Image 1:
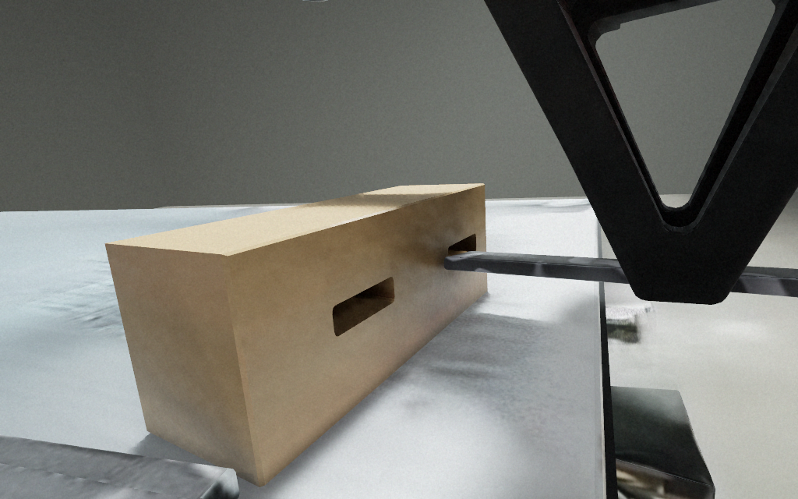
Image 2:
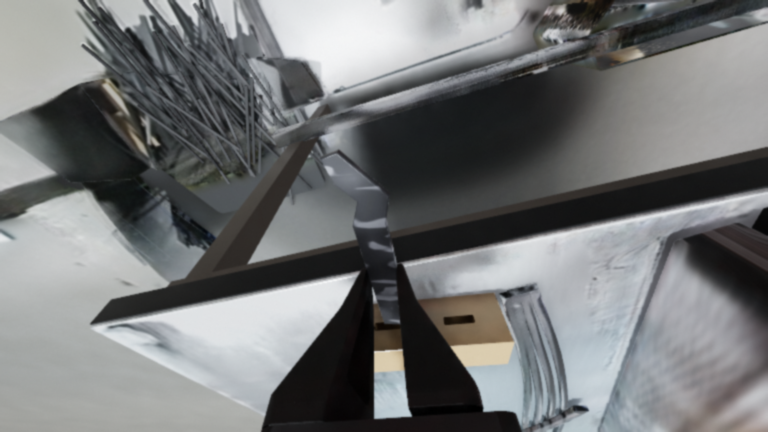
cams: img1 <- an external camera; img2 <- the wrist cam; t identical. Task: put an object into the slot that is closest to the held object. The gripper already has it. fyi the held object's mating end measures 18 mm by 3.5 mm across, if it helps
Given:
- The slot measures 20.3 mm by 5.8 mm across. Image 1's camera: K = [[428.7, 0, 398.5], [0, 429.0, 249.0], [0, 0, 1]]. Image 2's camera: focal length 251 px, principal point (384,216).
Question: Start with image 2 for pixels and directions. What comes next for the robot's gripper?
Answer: Twist the object 8° counterclockwise, as seen from its tail end. Shift the object 6 mm left. Then slide it straight in.
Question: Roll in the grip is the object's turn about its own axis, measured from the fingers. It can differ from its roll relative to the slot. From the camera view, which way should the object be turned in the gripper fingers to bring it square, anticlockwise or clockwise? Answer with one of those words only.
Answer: anticlockwise
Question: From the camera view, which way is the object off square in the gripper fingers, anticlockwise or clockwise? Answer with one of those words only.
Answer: clockwise
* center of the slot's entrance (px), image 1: (463,249)
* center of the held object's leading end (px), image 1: (457,259)
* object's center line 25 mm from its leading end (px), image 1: (552,265)
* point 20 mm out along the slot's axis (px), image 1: (534,253)
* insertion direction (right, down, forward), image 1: [-0.85, -0.05, 0.52]
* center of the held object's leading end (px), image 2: (397,322)
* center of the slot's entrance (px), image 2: (388,325)
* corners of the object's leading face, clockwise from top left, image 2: (384,319), (410,320), (409,325), (384,324)
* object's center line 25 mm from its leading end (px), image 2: (391,301)
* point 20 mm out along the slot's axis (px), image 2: (384,309)
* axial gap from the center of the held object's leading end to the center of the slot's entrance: 1 mm
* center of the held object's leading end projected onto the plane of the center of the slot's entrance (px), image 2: (397,323)
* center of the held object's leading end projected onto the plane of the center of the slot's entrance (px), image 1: (454,259)
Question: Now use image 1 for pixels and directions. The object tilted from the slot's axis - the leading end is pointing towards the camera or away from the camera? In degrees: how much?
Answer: 1° towards
